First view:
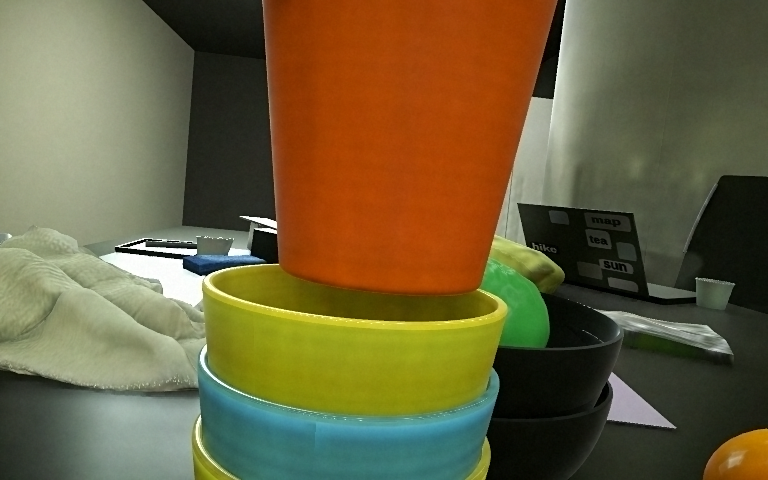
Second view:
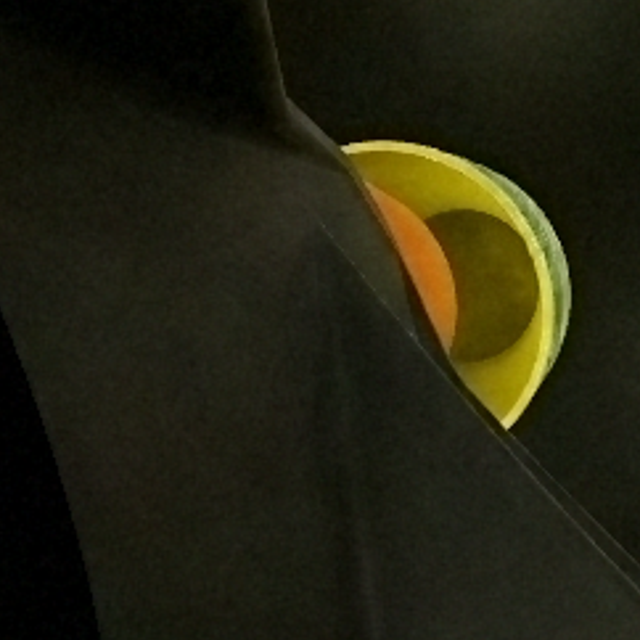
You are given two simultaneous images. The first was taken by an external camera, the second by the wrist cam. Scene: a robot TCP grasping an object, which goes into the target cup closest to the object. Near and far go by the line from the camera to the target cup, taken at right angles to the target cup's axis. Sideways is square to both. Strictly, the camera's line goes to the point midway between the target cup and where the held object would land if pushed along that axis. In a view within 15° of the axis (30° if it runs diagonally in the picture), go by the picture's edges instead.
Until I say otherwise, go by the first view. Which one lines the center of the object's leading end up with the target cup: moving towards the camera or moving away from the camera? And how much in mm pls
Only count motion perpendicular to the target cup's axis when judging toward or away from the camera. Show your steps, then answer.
The first view: leading end at (379, 277), target cup at (357, 287)
The second view: leading end at (336, 304), target cup at (373, 314)
Let g be the gap along the axis, d the offset away from the first view's camera, and s the offset to the right in the first view
s ≈ 5.8 mm
In the first view it looks 3.2 mm out along the axis: 0.98 g + 0.18 d = 3.2
In the second view it looks 7.2 mm out along the axis: 0.37 g + 0.9 d + 0.22 s = 7.2
Solving: g = 2.2 mm, d = 5.7 mm
Answer: towards, 5.7 mm
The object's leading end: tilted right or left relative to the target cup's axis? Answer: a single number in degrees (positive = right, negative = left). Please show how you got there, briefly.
Leading end at (379, 277)
50 mm back along its center line: (398, 94)
If it were straight, that would be at (398, 93)
The difference has a component of 0.4 px left
At about 3.72 px/mm, that's 0.4 / 3.72 = 0.1 mm
Its back end leans asin(0.1 / 50) = 0° that way
Answer: 0
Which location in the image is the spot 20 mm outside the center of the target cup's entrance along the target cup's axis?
(364, 211)
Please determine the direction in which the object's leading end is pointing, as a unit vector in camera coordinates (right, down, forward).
[-0.10, 0.99, 0.07]
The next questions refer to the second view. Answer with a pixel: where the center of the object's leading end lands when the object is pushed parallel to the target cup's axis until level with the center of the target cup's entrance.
(340, 304)
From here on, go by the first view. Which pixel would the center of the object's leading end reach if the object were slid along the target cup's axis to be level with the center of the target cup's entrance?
(378, 285)
